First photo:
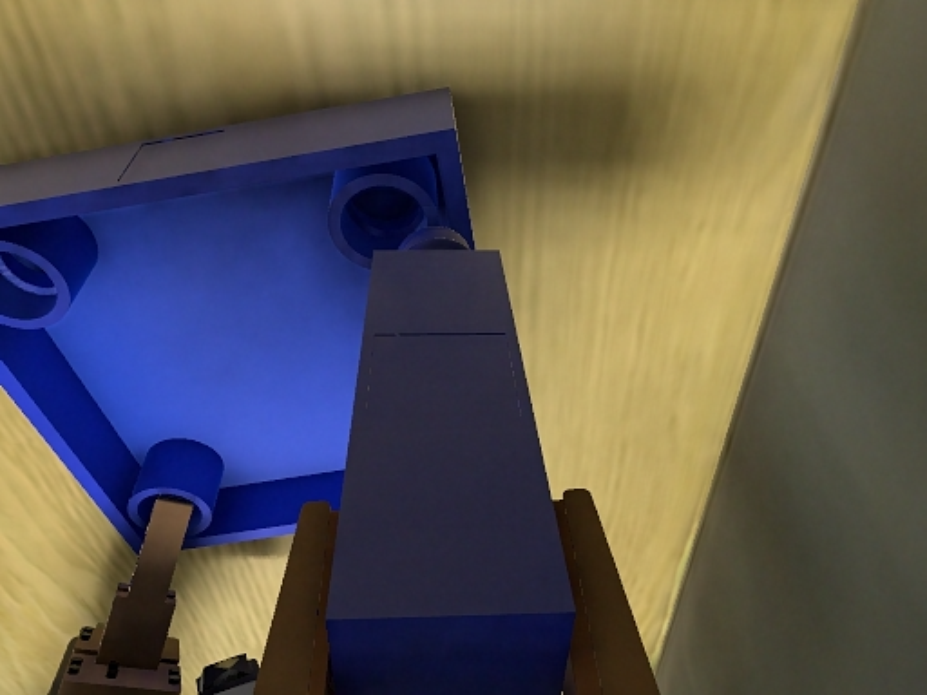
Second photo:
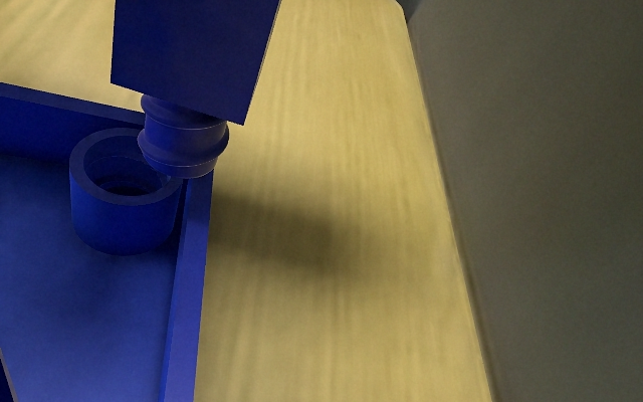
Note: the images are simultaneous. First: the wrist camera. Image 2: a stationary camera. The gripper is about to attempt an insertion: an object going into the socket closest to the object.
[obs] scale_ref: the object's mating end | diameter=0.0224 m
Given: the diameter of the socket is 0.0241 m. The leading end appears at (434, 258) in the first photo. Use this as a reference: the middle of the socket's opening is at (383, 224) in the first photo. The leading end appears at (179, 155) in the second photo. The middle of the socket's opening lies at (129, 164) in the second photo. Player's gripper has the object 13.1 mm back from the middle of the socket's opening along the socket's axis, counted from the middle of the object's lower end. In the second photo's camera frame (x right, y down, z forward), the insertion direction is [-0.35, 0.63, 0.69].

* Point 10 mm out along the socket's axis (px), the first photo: (382, 243)
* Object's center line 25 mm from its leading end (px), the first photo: (436, 304)
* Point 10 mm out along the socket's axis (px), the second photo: (131, 139)
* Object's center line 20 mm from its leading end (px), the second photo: (191, 93)
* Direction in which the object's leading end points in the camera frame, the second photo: [-0.34, 0.71, 0.61]
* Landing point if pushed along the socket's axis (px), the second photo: (174, 185)
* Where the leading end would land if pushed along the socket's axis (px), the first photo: (433, 233)
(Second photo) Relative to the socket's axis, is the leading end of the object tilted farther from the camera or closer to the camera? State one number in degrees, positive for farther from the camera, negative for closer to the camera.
-7
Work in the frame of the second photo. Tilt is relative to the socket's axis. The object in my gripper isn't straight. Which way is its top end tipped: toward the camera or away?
Away from the camera.
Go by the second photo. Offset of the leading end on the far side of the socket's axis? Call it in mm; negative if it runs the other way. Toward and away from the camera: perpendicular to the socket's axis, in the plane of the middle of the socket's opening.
-6.2
